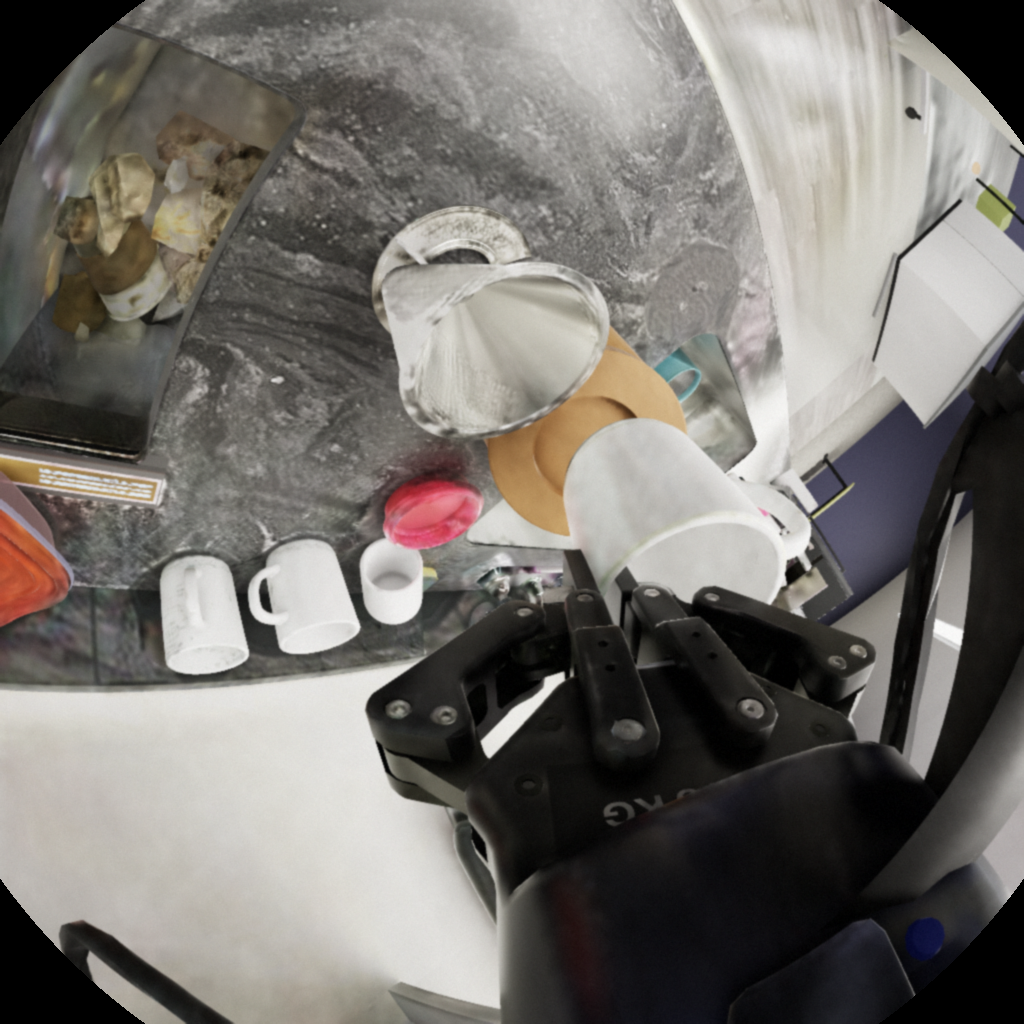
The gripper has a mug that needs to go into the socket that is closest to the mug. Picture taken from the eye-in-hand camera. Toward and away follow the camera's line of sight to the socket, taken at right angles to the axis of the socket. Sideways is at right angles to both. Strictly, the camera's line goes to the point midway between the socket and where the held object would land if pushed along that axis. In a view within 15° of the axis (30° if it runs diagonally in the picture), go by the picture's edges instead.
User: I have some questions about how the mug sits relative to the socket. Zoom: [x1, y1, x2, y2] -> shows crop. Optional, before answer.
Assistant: [390, 330, 800, 740]
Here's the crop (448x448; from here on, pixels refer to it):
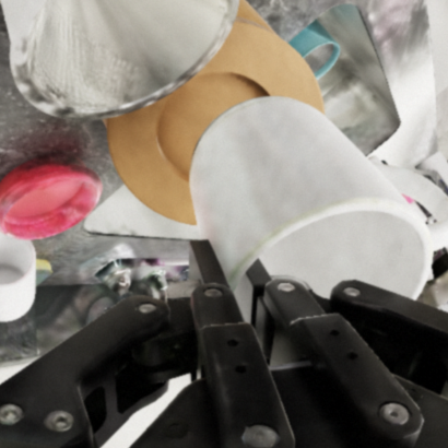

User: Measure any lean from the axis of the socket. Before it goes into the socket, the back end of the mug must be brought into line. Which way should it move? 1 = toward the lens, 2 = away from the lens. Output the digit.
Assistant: 1

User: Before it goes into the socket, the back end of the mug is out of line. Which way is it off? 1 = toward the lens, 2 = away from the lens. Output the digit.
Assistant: 2

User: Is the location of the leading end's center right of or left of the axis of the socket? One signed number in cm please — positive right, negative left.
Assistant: +1.50

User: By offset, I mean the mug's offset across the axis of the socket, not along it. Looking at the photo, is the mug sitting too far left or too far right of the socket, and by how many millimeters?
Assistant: Too far right, 15.0 mm

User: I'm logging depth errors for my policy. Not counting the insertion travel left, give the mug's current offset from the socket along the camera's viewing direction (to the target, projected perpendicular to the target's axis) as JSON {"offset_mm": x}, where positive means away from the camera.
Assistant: {"offset_mm": -7.4}

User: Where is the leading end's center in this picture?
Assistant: [263, 163]

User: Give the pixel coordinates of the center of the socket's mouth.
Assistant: [219, 132]

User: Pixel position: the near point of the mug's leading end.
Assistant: [236, 102]

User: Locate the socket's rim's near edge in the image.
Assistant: [192, 77]

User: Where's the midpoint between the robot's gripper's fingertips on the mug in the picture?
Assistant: [216, 264]

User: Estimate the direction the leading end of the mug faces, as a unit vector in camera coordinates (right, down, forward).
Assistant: [-0.04, -0.57, 0.82]

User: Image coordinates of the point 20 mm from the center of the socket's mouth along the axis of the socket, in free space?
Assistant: [224, 145]

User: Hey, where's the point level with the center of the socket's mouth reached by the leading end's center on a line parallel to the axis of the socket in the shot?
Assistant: [236, 112]
